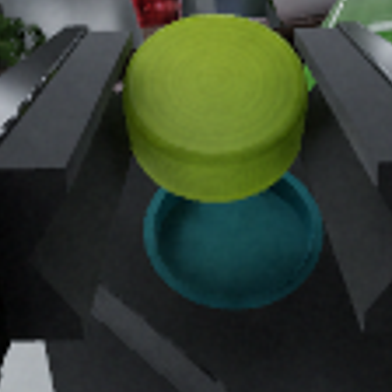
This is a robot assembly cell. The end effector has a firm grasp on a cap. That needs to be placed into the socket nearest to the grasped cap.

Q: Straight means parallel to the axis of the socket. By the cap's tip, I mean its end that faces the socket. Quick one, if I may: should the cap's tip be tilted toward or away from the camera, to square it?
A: Toward

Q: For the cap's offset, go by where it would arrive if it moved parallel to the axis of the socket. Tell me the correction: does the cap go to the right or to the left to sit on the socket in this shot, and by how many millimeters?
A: To the right, 3.7 millimeters

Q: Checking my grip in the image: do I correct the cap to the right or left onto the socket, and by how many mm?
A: Right, 3.7 mm

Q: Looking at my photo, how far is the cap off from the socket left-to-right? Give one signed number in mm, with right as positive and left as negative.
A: -3.7 mm

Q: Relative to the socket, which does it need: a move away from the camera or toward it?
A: toward
